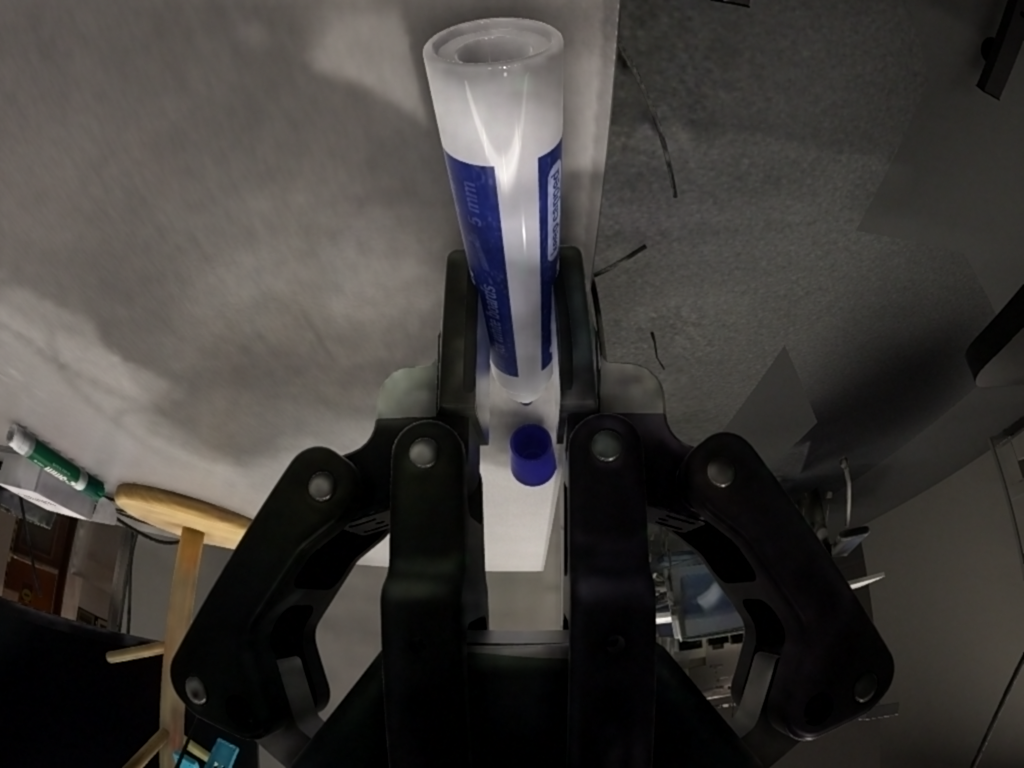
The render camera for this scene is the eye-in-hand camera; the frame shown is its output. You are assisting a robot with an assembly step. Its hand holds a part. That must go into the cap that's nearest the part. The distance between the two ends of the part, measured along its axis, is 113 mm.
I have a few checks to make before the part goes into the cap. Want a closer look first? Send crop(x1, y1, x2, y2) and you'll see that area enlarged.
crop(450, 340, 620, 510)
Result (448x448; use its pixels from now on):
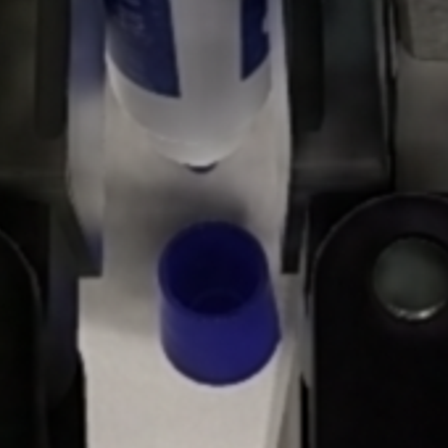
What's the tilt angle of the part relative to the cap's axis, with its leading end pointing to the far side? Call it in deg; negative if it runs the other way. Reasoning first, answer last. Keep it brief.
If it were straight, the part would be seen about 29° from end-on
It's seen about 23° from end-on
Its tail end leans 29 - 23 = 6° to the near side, so its leading end points to the far side
So: 6
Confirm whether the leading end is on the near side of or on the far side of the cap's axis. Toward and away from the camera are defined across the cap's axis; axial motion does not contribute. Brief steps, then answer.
Leading end at [202, 163], cap at [213, 269]
Gap along the axis ≈ 24.3 mm
Pushed straight in, it lands at [212, 248]
Its miss has a component of 20.7 px to the far side
Scale that way ≈ 6.53 px/mm
Offset = 20.7 / 6.53 = 3.2 mm
So: far side
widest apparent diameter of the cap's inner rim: 97 px
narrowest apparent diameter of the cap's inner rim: 87 px
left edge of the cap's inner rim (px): [164, 274]
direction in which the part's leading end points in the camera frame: [0.06, 0.43, 0.90]
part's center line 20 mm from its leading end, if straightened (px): [192, 73]
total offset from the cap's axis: 3.2 mm
